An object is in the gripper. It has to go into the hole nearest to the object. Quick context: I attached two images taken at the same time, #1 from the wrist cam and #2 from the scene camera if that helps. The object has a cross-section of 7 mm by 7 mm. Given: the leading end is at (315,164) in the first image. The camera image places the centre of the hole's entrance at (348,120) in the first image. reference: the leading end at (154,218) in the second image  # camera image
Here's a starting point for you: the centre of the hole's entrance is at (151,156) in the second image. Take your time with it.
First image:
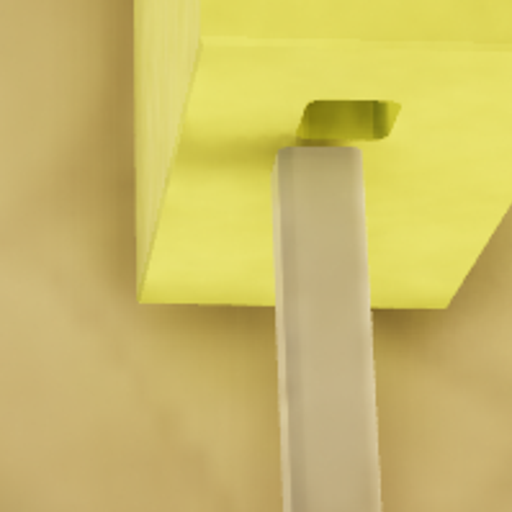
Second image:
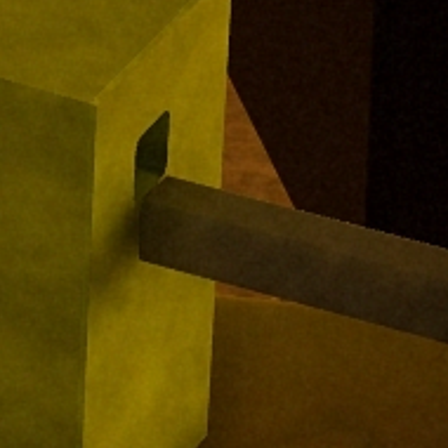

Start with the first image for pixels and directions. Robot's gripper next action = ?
Move the object 2.8 mm to the right and 5.3 mm nearer to the camera. Then slide it straight in.

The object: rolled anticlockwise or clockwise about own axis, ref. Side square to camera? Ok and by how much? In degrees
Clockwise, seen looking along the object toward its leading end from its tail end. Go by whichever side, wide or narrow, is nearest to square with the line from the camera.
clockwise, 9°
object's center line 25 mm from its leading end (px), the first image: (328,451)
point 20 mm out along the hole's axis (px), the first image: (358,354)
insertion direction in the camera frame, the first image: [0.01, -0.94, 0.33]
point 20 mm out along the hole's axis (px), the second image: (337,210)
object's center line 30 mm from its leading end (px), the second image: (435,293)
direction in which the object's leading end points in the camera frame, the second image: [-0.89, -0.25, 0.38]
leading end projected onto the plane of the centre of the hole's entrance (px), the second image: (141,214)
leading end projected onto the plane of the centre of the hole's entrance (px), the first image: (315,148)
